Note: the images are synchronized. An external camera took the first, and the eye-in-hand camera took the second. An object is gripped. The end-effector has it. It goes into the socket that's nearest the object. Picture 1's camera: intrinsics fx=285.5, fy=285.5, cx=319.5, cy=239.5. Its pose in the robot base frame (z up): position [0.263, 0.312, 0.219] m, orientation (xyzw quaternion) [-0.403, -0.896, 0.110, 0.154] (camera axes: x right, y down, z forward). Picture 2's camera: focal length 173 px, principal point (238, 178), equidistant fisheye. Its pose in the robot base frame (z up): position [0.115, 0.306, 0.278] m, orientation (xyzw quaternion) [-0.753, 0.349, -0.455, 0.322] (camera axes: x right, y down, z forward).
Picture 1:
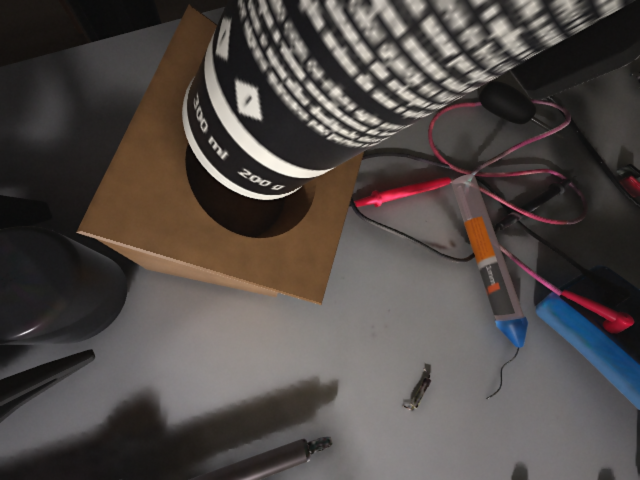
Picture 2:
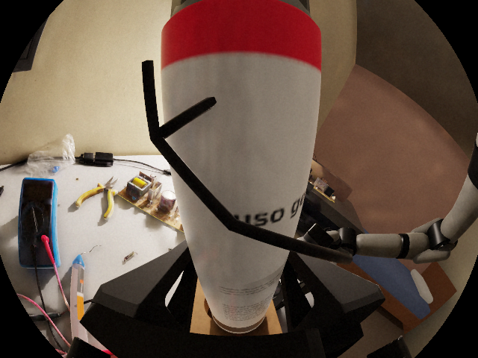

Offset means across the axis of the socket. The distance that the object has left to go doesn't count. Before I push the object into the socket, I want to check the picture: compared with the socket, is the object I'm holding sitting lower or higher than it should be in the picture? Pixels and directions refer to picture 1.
higher
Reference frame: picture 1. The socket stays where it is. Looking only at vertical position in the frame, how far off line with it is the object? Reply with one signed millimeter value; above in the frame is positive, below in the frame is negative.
+13.1 mm
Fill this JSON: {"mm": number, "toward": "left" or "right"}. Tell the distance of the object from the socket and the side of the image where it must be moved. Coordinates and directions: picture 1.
{"mm": 3.2, "toward": "right"}
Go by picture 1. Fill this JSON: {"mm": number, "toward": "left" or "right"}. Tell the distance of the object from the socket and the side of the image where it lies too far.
{"mm": 3.2, "toward": "left"}
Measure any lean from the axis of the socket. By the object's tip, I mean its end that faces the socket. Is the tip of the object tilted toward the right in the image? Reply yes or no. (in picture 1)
no
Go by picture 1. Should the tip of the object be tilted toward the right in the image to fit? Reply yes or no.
yes
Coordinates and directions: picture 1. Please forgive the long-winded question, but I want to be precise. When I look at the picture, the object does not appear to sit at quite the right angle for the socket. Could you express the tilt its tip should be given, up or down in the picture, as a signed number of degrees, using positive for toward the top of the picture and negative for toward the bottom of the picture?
+8°
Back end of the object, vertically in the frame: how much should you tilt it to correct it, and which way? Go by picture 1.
8°, down
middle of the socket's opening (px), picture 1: (259, 170)
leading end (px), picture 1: (255, 134)
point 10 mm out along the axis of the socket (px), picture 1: (268, 164)
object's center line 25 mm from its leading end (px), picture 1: (288, 99)
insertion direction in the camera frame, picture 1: [-0.54, 0.03, 0.84]
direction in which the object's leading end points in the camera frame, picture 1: [-0.60, 0.16, 0.78]
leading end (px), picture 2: (238, 309)
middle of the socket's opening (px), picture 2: (230, 302)
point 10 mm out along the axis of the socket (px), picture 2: (230, 298)
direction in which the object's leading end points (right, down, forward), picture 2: [-0.01, 0.89, 0.46]
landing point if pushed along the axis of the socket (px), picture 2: (238, 311)
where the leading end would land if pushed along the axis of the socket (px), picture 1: (252, 137)
